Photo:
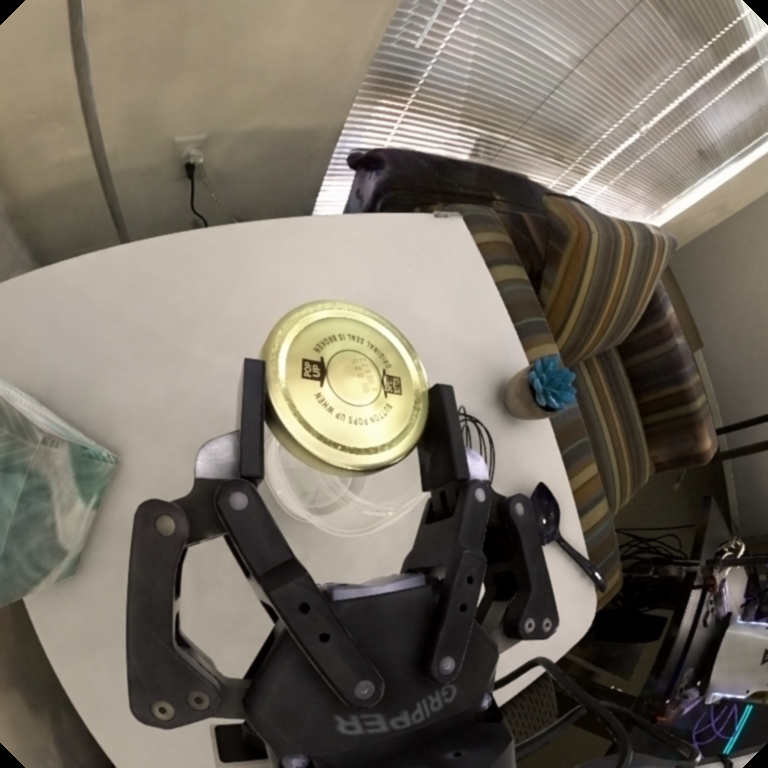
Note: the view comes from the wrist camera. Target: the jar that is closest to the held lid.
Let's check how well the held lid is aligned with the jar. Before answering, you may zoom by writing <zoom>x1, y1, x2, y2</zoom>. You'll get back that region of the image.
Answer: <zoom>60, 160, 440, 540</zoom>
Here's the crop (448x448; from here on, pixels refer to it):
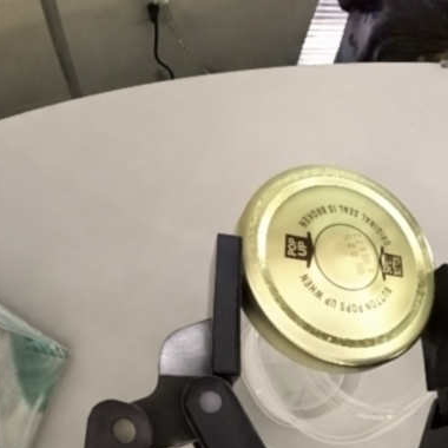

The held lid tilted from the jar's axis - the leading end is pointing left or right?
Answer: Left

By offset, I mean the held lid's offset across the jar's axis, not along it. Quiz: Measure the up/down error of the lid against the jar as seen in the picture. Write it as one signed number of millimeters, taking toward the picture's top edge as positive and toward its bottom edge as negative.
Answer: +16.8 mm

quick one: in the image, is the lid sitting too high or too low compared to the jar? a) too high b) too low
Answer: a

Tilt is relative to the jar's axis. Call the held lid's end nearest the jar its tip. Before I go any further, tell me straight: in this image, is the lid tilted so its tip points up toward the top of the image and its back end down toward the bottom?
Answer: No

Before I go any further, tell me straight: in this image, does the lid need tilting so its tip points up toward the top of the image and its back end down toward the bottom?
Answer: Yes
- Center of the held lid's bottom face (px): (334, 268)
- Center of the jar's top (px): (387, 332)
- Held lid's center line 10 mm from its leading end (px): (348, 255)
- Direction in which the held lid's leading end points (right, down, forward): [-0.50, 0.39, 0.77]
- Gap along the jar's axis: 13.5 mm
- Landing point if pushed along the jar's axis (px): (324, 279)
